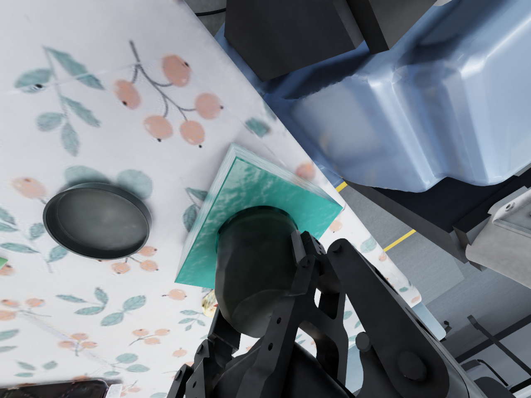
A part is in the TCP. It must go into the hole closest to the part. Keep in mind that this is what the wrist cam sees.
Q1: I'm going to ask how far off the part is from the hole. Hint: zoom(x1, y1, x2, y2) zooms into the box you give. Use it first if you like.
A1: zoom(170, 200, 340, 370)
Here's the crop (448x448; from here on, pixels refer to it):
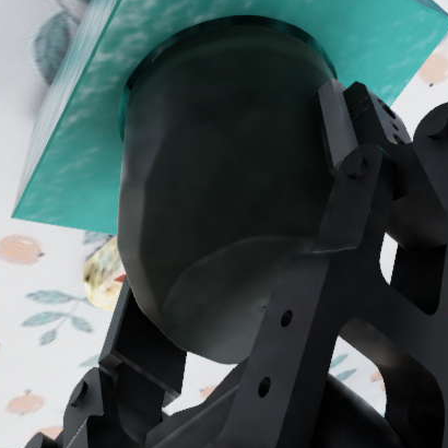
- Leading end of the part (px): (235,119)
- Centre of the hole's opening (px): (233,112)
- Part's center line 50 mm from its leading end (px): (254,240)
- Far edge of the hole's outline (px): (253,185)
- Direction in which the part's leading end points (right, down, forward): [-0.12, -0.43, 0.90]
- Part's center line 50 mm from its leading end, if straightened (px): (269,244)
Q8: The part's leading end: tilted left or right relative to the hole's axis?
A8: Right
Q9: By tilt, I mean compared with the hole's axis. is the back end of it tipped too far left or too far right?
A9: left
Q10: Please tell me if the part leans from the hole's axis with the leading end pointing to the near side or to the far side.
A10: Far side
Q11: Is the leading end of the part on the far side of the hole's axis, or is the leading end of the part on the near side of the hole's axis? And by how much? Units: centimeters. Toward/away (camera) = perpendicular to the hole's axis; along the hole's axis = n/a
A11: Near side, 0.03 cm
